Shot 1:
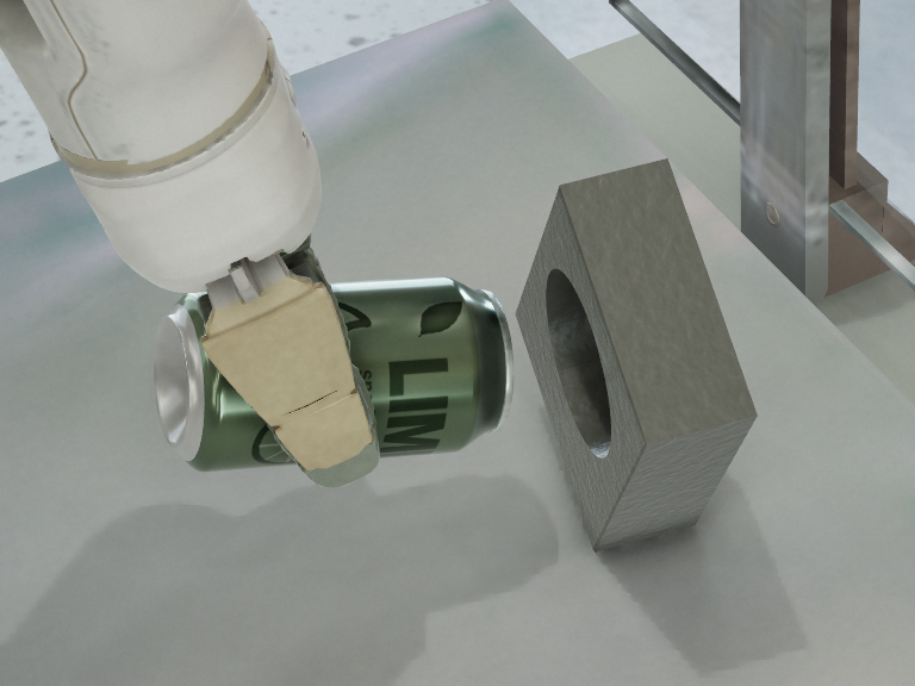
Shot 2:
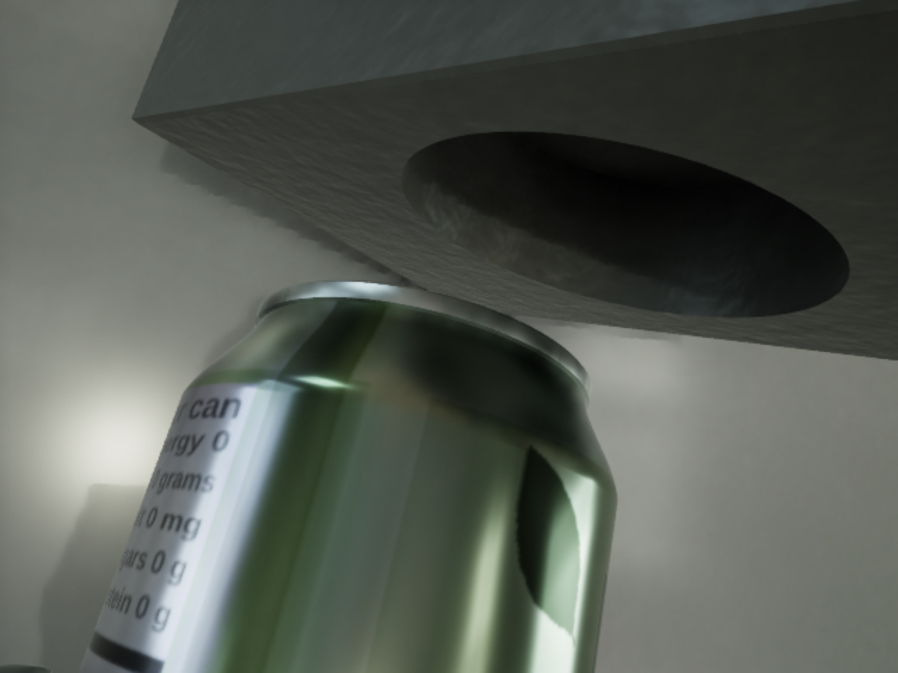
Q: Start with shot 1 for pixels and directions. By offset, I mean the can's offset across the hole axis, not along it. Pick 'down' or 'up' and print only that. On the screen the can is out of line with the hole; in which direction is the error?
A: up
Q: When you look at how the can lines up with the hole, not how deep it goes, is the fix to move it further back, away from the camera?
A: No
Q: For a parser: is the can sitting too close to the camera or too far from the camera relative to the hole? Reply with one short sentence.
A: It is too far from the camera.
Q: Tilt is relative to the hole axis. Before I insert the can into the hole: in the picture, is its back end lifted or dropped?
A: Lifted
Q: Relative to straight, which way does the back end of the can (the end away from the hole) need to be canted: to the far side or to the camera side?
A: Far side
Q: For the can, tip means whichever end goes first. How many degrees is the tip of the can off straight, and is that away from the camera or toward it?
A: 8°, away from the camera
